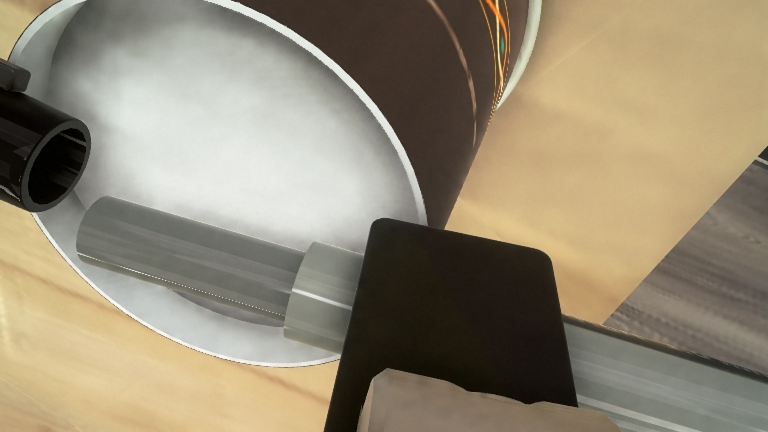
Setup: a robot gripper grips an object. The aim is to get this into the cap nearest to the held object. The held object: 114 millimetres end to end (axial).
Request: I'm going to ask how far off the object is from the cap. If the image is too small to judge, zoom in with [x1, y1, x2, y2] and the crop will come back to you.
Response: [0, 62, 370, 432]
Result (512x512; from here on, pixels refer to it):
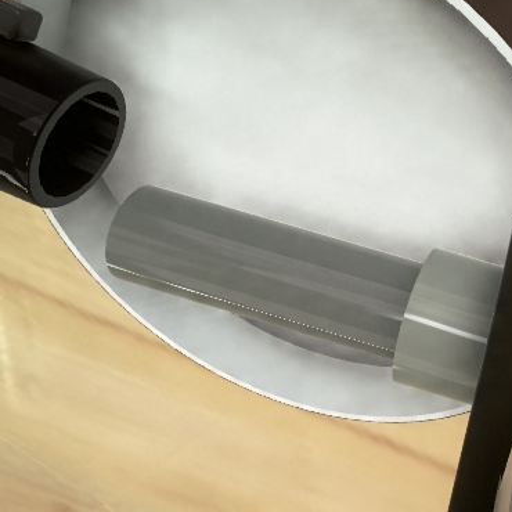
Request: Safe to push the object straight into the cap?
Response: No. Swing the object's rear end 7° down in the image and 7° farther from the camera, pivoting on its leading end. Move the object 5 mm up in the image and 2 mm closer to the camera. Then push it straight in.
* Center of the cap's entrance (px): (81, 144)
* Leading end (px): (138, 231)
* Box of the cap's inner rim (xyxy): [39, 91, 119, 197]
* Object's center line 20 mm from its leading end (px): (345, 292)
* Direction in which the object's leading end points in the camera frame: [-0.96, -0.27, 0.06]
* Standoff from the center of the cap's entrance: 7 mm
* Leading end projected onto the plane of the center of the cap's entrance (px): (65, 199)
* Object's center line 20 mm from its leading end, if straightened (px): (340, 320)
